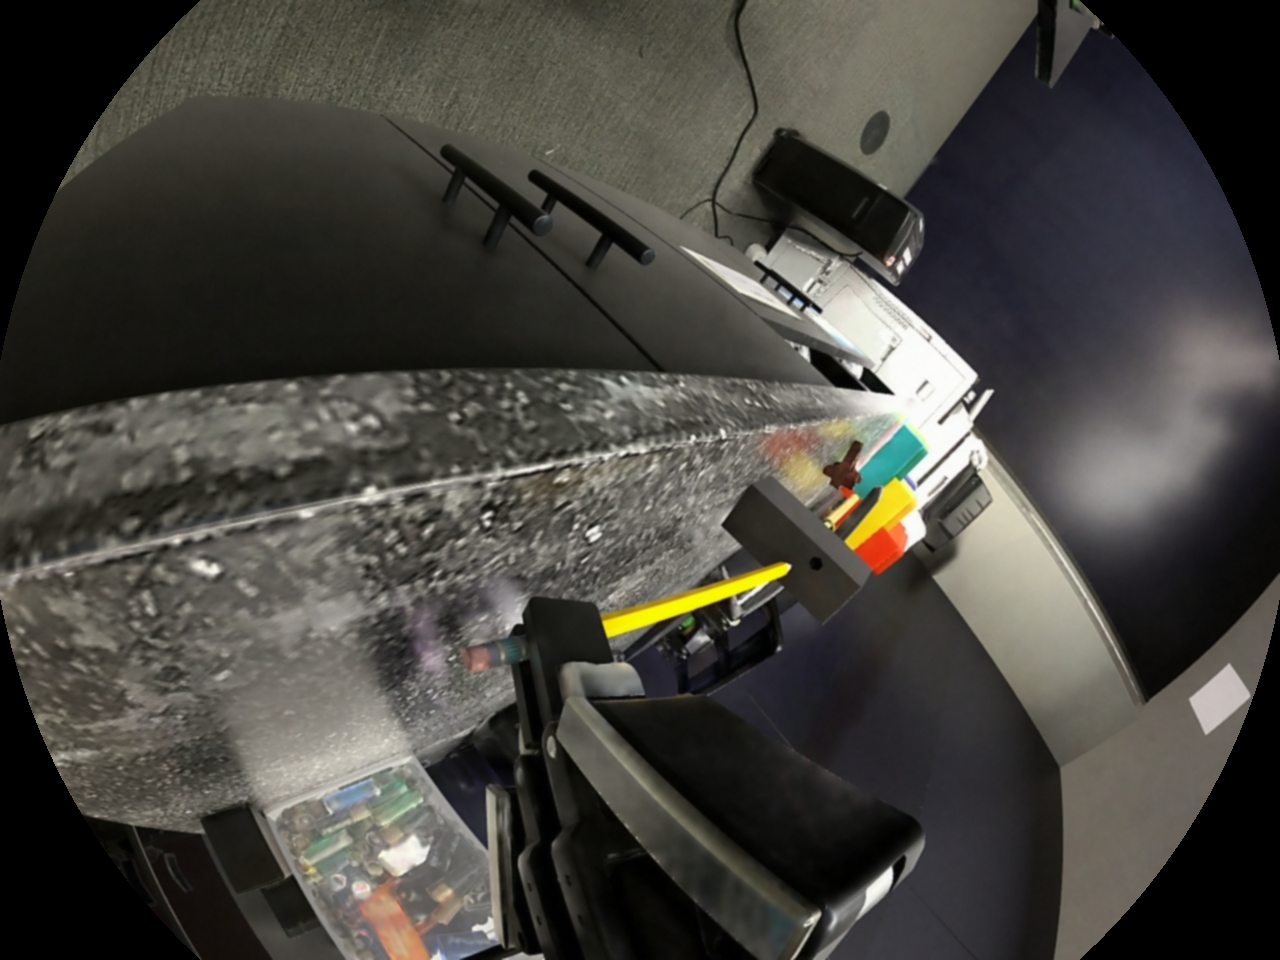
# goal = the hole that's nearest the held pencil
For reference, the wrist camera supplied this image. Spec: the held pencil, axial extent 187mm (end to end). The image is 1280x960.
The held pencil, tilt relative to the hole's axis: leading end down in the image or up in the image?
down

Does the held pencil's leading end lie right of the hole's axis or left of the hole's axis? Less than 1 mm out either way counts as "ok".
left

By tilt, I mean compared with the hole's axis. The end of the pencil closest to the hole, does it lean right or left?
It leans right.
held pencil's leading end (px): (790, 565)
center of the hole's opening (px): (815, 563)
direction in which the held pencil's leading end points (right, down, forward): [0.69, 0.01, 0.73]
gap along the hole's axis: 4.2 mm
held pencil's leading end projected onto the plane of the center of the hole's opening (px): (792, 563)
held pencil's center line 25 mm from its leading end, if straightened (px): (772, 581)
